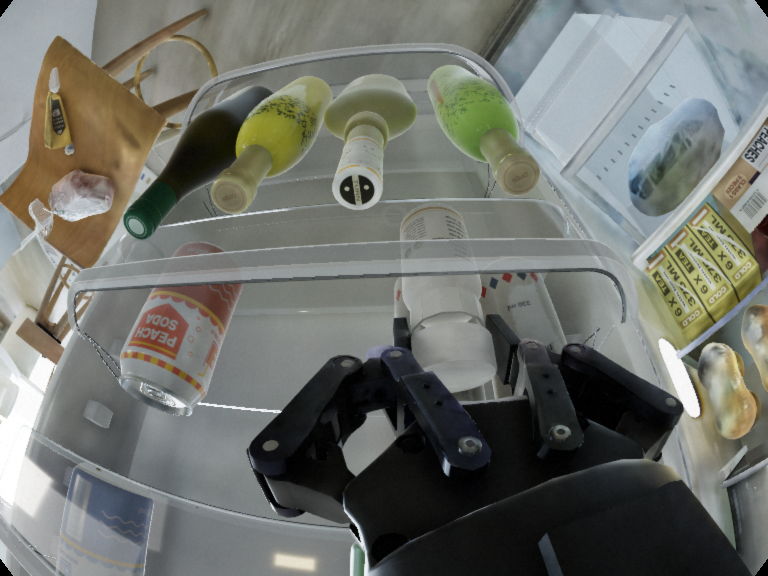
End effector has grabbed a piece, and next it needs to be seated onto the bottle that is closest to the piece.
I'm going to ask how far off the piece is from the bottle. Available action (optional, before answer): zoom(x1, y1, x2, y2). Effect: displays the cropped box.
zoom(390, 260, 550, 420)
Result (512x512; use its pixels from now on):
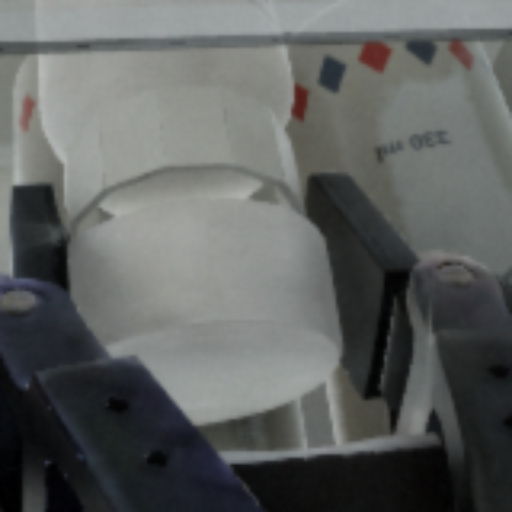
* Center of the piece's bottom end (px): [188, 270]
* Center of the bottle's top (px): [186, 239]
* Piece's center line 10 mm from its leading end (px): [195, 328]
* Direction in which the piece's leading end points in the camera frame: [-0.01, -0.79, 0.62]
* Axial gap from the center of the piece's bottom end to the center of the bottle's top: 3.4 mm
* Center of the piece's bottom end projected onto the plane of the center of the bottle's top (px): [186, 252]
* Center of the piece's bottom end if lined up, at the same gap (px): [188, 257]

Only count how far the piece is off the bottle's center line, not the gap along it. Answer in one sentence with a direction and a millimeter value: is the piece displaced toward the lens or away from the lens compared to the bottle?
It is displaced 3.9 mm away from the lens.

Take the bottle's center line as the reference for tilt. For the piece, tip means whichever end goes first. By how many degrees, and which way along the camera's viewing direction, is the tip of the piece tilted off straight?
4.2° toward the camera

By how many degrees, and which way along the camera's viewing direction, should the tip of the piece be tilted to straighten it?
4.2° away from the camera
